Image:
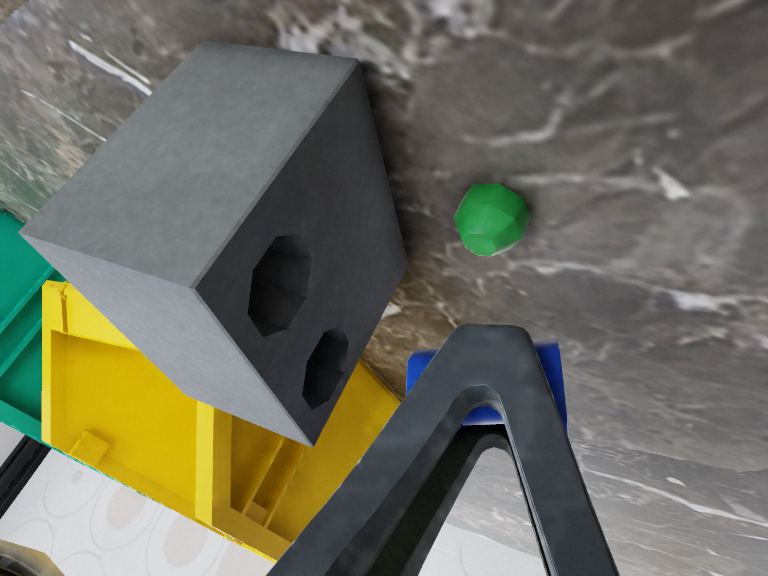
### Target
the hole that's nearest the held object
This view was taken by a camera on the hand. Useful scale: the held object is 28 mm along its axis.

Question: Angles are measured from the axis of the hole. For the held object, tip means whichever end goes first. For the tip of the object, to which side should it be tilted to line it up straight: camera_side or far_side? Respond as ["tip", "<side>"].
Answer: ["tip", "far_side"]
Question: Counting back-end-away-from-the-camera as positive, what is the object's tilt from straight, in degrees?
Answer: 3 degrees
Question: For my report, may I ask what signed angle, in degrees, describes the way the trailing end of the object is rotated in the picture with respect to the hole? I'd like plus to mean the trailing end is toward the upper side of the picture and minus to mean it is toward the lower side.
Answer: +22°
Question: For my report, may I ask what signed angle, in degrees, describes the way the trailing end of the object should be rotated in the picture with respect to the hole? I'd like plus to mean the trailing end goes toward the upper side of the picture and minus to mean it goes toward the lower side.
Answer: -22°
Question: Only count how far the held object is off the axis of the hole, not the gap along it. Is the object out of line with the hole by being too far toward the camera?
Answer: Yes
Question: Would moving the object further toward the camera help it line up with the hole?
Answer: No
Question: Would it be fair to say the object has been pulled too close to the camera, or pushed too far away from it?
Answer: pulled
